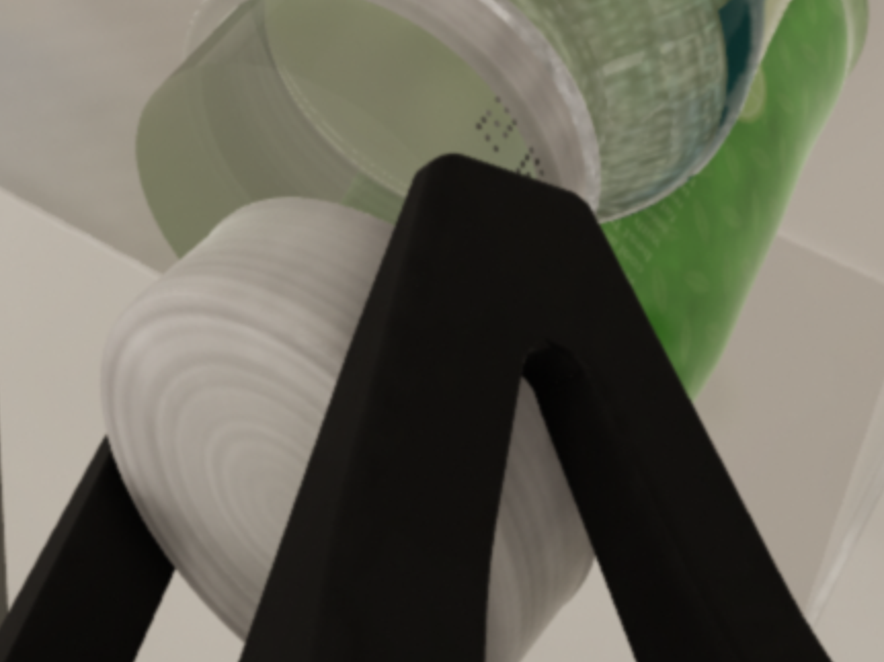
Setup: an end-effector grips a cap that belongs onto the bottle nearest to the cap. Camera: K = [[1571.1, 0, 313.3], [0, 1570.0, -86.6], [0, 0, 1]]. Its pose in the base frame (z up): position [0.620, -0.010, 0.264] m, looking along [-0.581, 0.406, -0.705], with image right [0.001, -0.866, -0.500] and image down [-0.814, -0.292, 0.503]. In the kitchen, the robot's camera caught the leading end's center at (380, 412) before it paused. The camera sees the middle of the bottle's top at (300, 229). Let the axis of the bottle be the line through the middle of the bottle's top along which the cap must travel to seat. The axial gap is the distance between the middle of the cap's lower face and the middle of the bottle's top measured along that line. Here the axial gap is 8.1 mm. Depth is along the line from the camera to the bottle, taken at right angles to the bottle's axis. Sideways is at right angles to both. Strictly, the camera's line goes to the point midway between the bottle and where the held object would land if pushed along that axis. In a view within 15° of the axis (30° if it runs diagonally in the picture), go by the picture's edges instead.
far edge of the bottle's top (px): (241, 323)
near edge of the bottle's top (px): (371, 116)
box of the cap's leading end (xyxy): [193, 195, 599, 620]
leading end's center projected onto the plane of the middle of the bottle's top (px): (424, 343)
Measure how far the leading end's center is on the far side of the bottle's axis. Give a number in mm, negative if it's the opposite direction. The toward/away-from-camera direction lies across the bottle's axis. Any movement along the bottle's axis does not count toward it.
2.4
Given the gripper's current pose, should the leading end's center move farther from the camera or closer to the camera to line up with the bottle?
closer
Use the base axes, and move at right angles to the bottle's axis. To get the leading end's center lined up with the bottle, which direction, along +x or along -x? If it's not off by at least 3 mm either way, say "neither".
+x
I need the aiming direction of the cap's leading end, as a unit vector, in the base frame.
[-0.09, -0.13, -0.99]
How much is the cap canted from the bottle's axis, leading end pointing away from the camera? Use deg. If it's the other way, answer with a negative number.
2
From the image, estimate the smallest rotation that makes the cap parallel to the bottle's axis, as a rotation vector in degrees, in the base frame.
[7, -5, 0]
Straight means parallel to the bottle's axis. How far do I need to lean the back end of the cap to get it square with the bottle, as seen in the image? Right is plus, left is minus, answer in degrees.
9°
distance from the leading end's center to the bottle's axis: 14.3 mm
